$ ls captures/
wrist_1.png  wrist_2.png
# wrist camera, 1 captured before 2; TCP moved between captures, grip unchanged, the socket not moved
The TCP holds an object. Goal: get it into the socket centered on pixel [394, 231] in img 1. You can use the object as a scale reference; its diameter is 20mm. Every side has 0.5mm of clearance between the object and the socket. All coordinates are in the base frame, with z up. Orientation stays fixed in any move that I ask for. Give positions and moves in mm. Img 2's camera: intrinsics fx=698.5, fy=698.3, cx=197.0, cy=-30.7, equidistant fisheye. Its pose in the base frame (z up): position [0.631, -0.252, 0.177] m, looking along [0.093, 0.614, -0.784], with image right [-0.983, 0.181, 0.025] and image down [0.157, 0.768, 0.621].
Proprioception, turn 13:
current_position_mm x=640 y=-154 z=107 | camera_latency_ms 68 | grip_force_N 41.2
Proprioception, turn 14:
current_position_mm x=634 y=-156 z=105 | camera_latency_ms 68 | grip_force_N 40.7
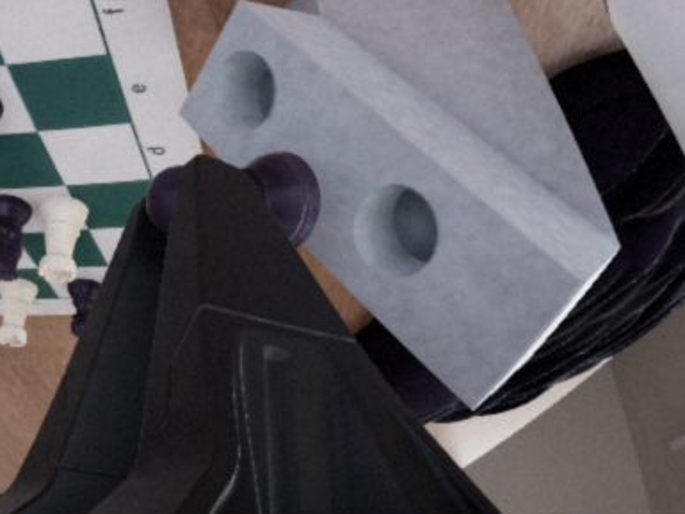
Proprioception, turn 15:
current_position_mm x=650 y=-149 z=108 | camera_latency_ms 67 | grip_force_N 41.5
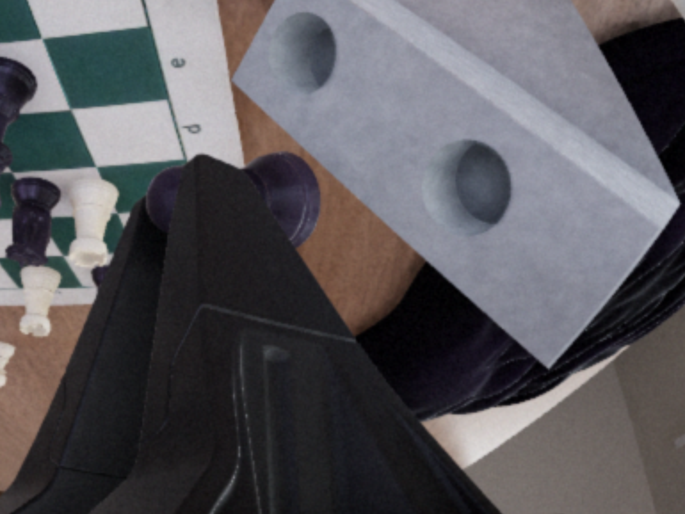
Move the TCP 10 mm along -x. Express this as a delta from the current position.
x=-10 y=0 z=0

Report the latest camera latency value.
67 ms

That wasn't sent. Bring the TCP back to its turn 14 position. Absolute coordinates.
x=634 y=-156 z=105
